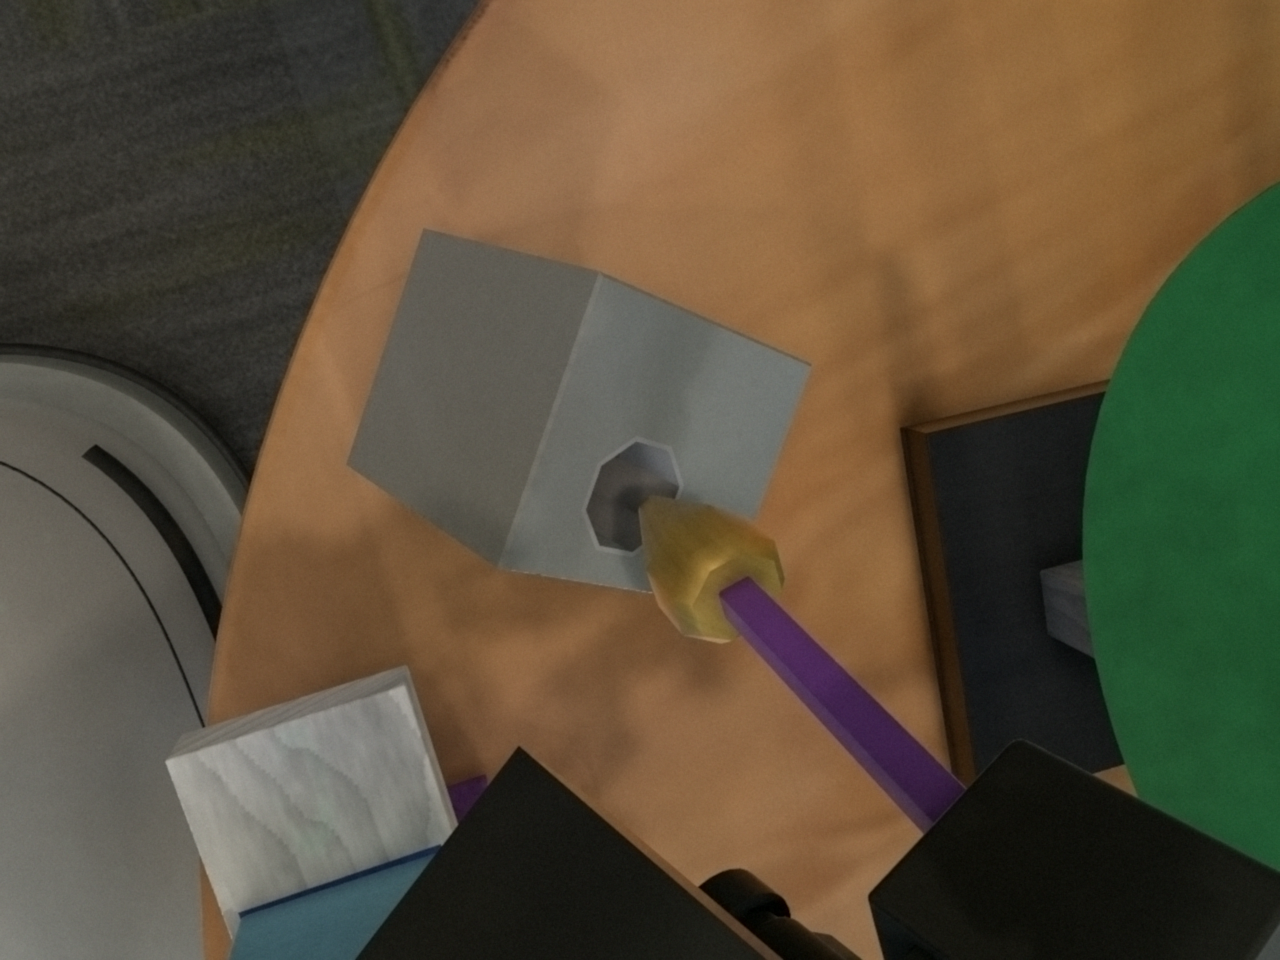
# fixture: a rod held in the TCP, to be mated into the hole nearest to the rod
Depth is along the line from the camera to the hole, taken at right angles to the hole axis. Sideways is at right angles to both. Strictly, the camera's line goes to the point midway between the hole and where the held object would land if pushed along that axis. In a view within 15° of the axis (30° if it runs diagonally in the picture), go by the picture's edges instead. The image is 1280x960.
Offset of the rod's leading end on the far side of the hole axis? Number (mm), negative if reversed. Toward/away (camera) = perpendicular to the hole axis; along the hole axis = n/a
0.5
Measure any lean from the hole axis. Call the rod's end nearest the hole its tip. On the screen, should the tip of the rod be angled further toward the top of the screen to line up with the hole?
No
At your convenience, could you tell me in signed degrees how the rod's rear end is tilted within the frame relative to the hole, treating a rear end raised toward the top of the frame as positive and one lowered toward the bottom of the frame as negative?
-12°
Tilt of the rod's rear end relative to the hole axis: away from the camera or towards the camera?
towards
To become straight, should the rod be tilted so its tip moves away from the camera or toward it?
It should be tilted so its tip moves toward the camera.
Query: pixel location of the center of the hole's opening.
x=634, y=497
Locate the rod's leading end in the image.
x=650, y=506
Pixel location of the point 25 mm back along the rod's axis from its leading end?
x=752, y=612
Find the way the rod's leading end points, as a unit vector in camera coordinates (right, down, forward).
[-0.41, -0.41, 0.81]
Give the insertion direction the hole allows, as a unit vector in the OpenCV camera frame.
[-0.62, -0.29, 0.73]
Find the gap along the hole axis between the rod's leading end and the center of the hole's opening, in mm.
2.7
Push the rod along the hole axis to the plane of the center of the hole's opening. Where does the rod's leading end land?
x=636, y=500
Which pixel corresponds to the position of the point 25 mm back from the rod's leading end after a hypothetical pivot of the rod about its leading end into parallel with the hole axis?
x=799, y=580
